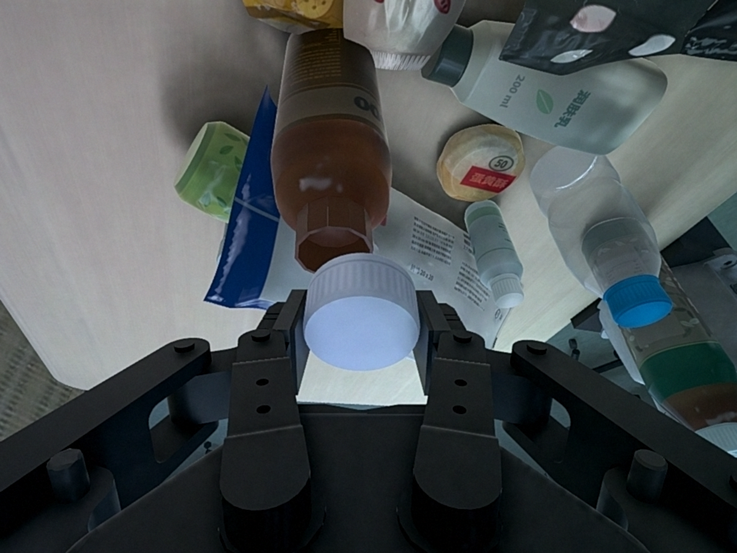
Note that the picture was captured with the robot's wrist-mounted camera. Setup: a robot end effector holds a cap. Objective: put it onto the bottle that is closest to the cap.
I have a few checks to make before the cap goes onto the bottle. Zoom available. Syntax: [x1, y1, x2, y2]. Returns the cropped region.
[260, 160, 490, 390]
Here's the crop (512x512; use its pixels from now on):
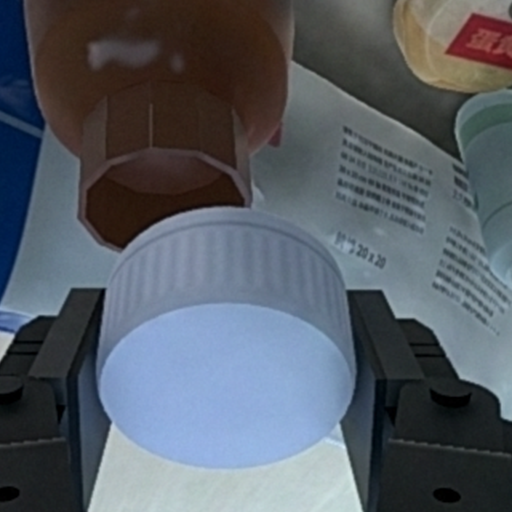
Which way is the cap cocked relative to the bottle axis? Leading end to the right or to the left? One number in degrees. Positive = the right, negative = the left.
3.1
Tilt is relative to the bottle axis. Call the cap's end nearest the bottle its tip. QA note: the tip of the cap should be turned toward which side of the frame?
Left
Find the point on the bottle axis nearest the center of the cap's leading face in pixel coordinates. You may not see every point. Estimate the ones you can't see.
(166, 328)
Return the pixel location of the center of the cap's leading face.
(226, 295)
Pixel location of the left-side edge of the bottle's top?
(76, 212)
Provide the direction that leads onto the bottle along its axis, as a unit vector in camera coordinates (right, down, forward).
[-0.06, -0.79, 0.61]
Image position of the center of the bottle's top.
(164, 209)
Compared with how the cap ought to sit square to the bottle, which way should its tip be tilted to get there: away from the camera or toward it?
Toward it
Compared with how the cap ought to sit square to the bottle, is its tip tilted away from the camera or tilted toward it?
Away from the camera
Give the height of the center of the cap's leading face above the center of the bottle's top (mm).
26.9 mm
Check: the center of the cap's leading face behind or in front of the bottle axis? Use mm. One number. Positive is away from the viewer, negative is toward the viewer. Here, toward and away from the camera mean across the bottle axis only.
-9.0
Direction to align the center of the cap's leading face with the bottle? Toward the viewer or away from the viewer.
Away
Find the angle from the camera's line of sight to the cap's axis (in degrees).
43.4 degrees
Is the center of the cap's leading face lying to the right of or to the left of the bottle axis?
Right
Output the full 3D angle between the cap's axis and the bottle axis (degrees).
11.8 degrees
